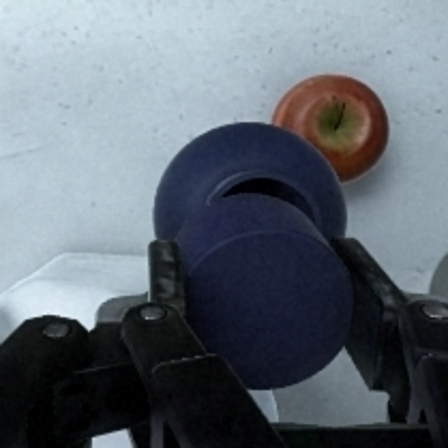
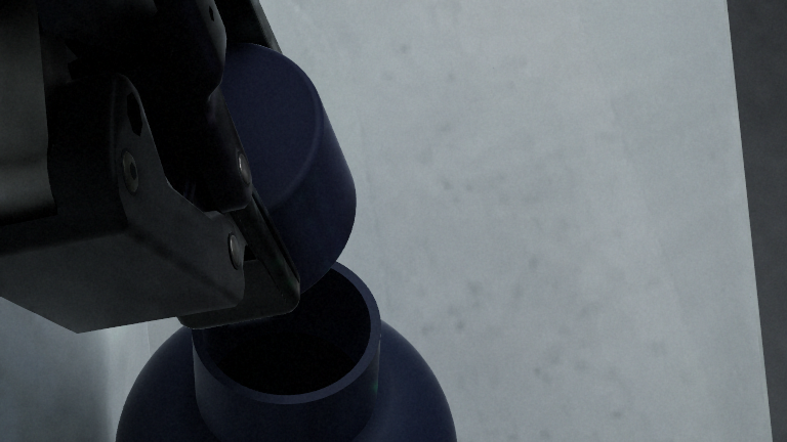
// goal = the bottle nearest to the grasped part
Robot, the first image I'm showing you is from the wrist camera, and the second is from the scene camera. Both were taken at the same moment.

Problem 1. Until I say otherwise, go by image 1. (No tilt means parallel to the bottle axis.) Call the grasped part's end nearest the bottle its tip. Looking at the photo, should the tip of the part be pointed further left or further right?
It should be pointed further right.
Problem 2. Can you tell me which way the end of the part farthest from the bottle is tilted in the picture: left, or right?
Right
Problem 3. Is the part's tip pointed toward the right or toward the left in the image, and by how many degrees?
Toward the left, 5°
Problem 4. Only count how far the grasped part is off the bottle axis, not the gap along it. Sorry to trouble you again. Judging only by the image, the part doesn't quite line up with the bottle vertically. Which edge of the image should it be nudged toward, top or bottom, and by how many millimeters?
Top, 7 mm
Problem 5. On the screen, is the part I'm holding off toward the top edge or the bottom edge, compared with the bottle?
bottom
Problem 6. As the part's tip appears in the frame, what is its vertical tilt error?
Tip tilted up
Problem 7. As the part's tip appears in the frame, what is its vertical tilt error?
Tip tilted up
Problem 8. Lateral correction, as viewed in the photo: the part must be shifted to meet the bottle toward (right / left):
Right
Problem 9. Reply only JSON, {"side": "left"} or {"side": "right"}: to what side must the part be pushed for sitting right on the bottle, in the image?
{"side": "right"}
